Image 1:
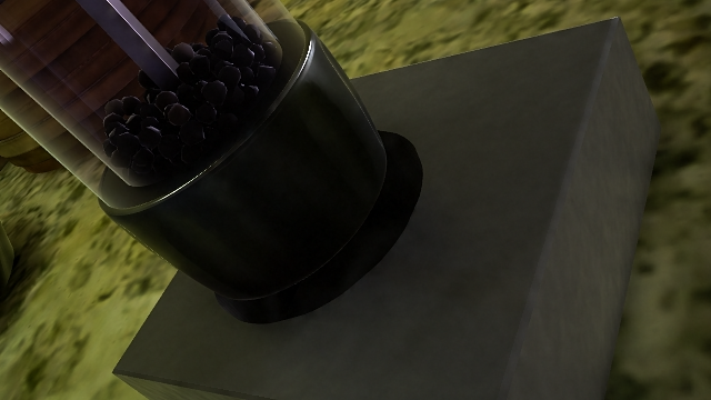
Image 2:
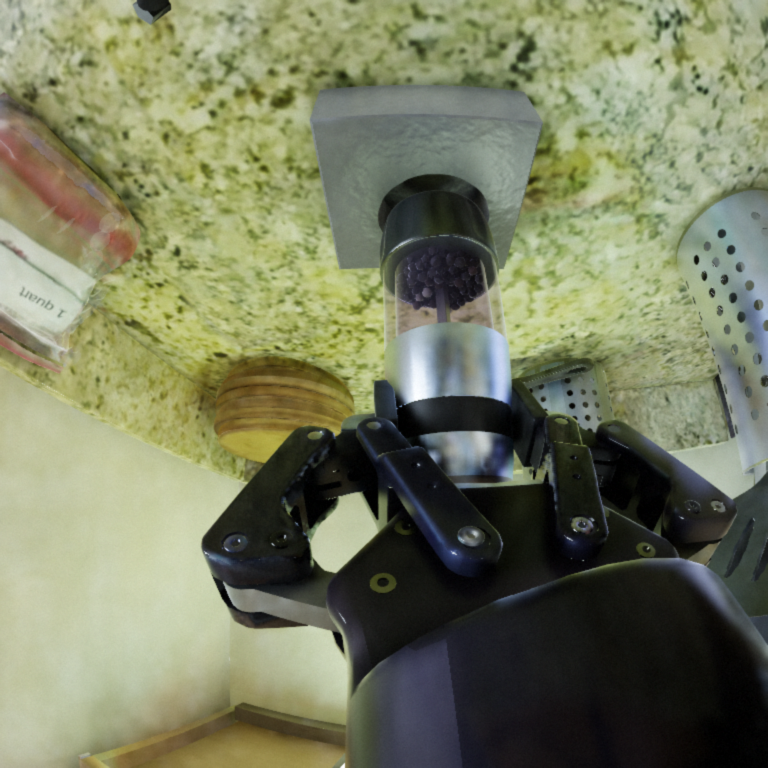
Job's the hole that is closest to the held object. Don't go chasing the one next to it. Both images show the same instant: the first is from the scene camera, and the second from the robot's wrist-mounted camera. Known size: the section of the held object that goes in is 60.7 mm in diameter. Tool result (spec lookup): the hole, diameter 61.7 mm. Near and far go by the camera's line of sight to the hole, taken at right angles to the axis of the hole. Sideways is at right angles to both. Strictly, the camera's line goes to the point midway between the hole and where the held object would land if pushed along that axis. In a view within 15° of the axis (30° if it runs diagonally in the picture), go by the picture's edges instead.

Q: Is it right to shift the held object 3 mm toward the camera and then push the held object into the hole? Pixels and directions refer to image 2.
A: Not yet. Tilt the held object's tail end 2.1° toward the camera, pivoting on its leading end. Then make that move, and slide it straight in.
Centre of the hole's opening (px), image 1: x=312, y=218
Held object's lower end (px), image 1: x=296, y=212
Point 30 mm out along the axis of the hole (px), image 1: x=238, y=132
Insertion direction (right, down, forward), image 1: [0.52, 0.65, 0.55]
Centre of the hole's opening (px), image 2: x=433, y=218
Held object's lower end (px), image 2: x=435, y=225
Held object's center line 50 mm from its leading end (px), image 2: x=442, y=298
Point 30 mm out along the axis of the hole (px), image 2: x=437, y=257
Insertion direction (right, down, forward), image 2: [0.01, -0.91, 0.42]
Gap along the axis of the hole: 3 mm
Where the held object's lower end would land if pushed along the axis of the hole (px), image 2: x=434, y=221
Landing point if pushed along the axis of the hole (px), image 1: x=303, y=220

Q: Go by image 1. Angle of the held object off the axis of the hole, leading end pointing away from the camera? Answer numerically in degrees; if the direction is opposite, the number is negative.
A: -1.5

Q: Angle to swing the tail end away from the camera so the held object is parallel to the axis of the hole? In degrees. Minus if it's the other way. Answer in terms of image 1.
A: -1.5

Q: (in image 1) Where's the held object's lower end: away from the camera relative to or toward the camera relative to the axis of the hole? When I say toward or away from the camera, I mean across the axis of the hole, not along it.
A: Away

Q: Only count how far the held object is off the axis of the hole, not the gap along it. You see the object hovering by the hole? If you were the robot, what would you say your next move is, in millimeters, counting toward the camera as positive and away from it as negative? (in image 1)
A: +2 mm
